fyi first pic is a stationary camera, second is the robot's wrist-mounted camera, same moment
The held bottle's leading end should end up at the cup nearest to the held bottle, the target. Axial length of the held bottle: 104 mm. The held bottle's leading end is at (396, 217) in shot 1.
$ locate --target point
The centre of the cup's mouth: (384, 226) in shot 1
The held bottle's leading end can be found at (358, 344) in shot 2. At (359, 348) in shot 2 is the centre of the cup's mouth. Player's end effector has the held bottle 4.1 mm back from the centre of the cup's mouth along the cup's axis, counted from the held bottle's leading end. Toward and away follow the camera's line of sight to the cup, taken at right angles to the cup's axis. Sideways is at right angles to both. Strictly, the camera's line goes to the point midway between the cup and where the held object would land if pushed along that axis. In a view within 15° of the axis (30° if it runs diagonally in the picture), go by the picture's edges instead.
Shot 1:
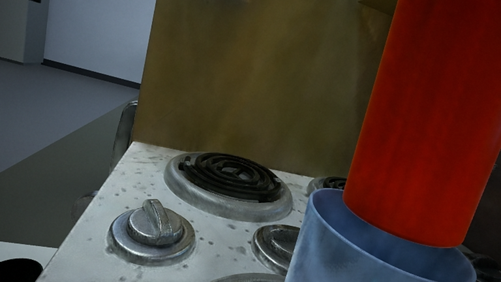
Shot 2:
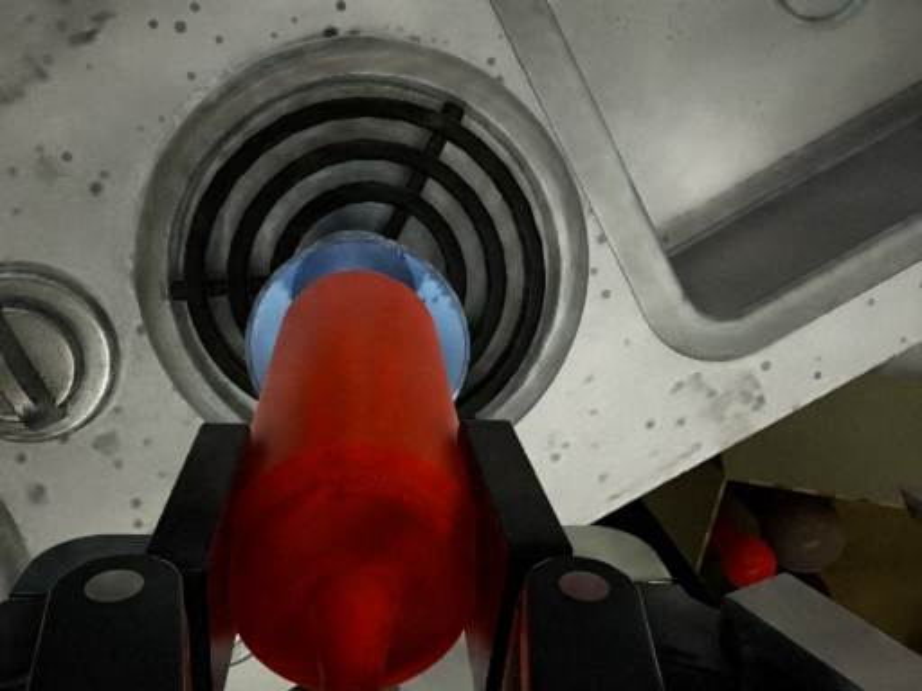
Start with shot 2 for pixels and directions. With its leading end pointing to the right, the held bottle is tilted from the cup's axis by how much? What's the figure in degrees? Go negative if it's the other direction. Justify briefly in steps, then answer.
Leading end at (358, 344)
50 mm back along its center line: (356, 452)
If it were straight, that would be at (360, 427)
The difference has a component of 5.1 px to the left
At about 6.41 px/mm, that's 5.1 / 6.41 = 0.8 mm
Its back end leans asin(0.8 / 50) = 1° that way, so its leading end points to the right
So: 1

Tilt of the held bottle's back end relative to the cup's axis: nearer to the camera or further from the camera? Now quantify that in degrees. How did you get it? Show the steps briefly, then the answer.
If it were straight, the held bottle would be seen about 15° from end-on
It's seen about 20° from end-on
Its back end leans 20 - 15 = 5° further from the camera, so its leading end points nearer to the camera
So: further, 5°
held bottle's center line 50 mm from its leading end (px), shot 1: (452, 50)
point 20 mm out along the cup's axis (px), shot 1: (410, 168)
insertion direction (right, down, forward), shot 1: [-0.28, 0.93, 0.23]
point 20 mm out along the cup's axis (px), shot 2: (360, 376)
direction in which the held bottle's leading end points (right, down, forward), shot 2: [-0.10, -0.34, 0.93]
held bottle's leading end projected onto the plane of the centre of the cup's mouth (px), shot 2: (358, 339)
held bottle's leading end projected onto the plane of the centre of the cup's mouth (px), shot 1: (390, 229)

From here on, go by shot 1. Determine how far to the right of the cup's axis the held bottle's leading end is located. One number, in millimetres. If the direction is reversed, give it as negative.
1.9

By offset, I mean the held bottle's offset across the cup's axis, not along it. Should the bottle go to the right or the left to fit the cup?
It should go to the left.

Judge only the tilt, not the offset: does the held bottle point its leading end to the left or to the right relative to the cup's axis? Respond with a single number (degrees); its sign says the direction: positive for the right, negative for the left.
5
